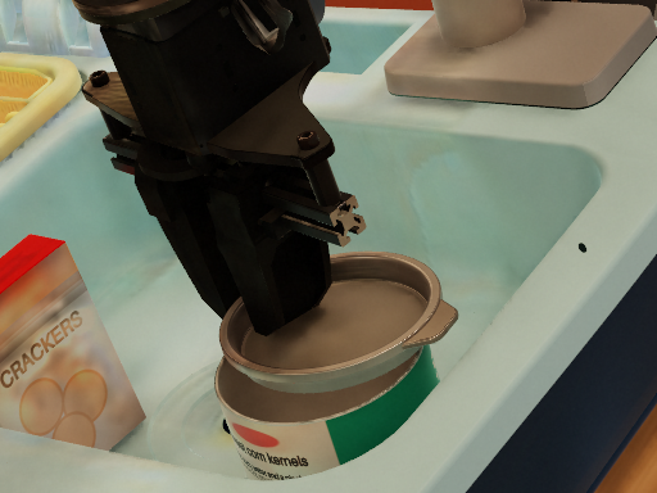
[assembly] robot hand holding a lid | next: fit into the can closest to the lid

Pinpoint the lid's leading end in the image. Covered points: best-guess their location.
(336, 337)
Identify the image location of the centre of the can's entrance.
(318, 355)
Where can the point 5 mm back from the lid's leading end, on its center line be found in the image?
(332, 321)
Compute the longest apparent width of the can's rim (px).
209 px
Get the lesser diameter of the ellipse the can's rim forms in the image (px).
115 px
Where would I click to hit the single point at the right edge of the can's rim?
(418, 322)
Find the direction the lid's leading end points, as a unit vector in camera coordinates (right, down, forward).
[0.23, 0.85, 0.47]
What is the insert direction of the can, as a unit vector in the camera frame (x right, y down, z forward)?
[0.26, 0.82, 0.51]
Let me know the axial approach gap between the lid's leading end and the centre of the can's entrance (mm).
5.0 mm
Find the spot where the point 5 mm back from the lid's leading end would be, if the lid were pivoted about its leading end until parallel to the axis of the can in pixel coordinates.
(331, 322)
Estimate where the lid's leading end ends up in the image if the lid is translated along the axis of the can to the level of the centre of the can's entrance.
(340, 351)
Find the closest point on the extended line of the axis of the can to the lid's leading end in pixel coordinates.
(313, 341)
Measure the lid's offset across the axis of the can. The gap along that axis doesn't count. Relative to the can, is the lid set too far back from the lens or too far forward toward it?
Too far forward toward the lens, 1.4 mm.
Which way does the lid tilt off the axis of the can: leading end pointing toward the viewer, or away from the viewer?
toward
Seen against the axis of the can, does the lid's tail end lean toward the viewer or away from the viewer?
away
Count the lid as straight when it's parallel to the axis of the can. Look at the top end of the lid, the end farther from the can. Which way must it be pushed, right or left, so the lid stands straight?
Left
